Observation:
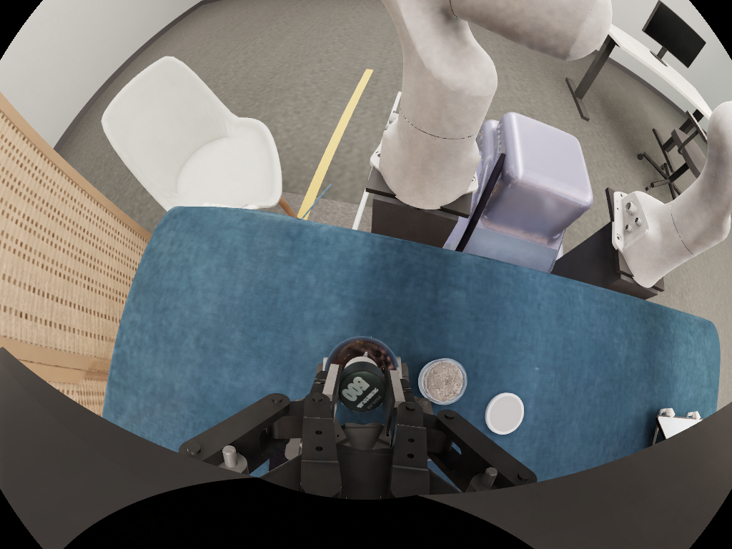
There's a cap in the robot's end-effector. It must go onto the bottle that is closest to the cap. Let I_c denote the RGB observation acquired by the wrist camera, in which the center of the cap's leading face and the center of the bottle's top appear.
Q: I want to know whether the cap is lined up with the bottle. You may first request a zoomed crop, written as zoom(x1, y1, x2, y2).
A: zoom(310, 330, 410, 430)
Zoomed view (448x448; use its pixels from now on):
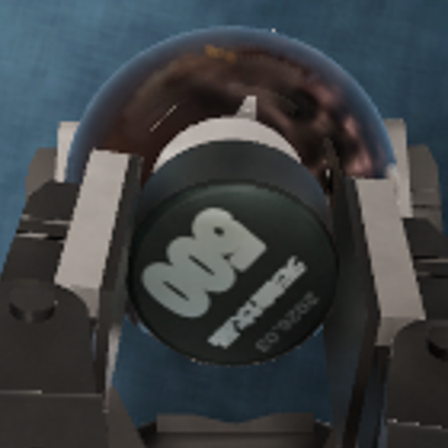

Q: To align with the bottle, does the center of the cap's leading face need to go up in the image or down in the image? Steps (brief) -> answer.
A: Leading end at (232, 229), bottle at (228, 196)
Gap along the axis ≈ 10.7 mm
Pushed straight on, it lands at (232, 226)
Its miss has a component of 29.9 px down in the image
Scale that way ≈ 6.6 px/mm
Offset = 29.9 / 6.6 = 4.5 mm
Answer: Up

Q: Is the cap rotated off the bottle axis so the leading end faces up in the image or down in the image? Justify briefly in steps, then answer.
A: Leading end at (232, 229)
10 mm back along its center line: (232, 260)
If it were straight, that would be at (232, 232)
The difference has a component of 28.9 px down in the image
At about 7.35 px/mm, that's 28.9 / 7.35 = 3.9 mm
Its back end leans asin(3.9 / 10) = 23° that way, so its leading end points up in the image
Answer: Up

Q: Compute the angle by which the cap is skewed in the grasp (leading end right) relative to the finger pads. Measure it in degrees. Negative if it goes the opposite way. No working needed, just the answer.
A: 0
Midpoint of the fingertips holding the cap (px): (233, 249)
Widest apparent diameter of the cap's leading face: 199 px
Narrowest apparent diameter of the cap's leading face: 175 px
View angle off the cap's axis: 25°
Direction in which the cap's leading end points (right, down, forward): [-0.01, -0.08, 1.00]
